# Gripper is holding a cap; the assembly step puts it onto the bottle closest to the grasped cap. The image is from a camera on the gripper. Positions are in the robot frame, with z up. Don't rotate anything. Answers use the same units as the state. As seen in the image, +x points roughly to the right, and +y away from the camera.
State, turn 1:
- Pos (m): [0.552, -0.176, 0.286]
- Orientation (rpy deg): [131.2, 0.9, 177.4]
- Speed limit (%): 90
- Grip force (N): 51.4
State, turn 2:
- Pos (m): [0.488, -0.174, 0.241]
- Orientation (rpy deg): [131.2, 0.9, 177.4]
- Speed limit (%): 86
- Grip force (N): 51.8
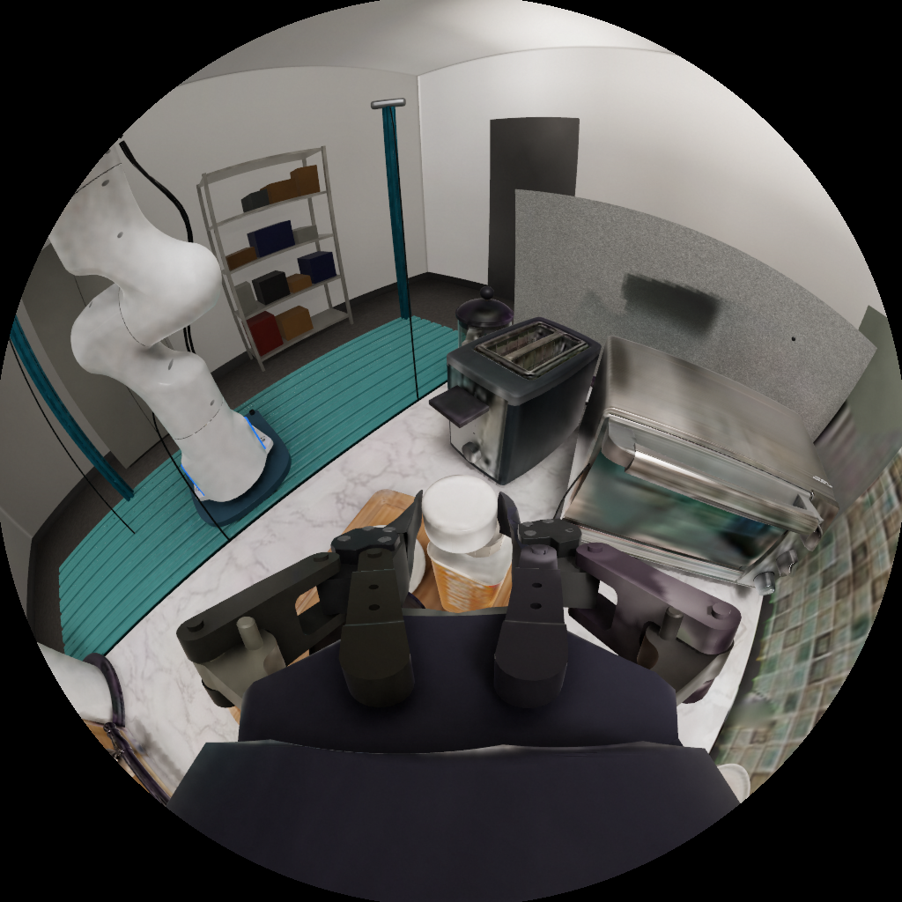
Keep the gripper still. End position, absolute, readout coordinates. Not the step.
[0.488, -0.174, 0.241]
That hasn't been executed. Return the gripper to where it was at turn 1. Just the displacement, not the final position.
[0.064, -0.002, 0.045]
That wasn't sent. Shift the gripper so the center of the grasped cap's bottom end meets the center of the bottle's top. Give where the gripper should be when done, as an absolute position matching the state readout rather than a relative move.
[0.502, -0.162, 0.218]
